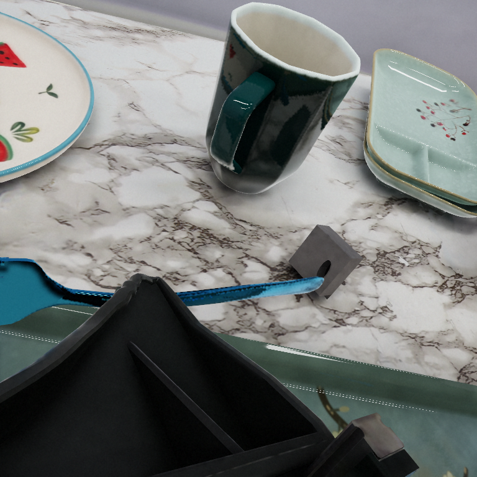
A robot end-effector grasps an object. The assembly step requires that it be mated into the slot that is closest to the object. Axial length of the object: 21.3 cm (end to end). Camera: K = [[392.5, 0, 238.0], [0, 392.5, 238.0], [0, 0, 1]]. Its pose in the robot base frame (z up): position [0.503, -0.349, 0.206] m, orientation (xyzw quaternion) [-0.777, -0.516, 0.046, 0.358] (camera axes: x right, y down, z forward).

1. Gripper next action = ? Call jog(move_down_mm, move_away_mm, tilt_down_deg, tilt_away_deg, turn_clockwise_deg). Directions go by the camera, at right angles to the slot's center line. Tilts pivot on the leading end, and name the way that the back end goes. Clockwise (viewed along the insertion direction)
jog(-8.0, 6.0, -1, 0, 0)
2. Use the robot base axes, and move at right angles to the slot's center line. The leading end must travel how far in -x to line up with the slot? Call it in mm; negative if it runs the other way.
9.9
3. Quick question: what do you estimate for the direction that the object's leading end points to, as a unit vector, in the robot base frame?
[-0.01, 0.92, -0.39]
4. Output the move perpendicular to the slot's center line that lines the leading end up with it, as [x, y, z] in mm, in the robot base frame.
[-9.9, -0.3, -0.6]
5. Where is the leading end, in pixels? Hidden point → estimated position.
[321, 283]
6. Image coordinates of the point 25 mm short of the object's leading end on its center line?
[299, 285]
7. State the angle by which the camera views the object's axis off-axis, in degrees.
28.5
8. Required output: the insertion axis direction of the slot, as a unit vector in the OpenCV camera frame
[0.65, 0.04, 0.76]
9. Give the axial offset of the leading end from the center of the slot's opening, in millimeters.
15.0
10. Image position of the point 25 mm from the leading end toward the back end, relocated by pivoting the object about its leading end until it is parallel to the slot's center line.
[299, 285]
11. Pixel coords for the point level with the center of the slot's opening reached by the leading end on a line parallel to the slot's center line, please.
[333, 282]
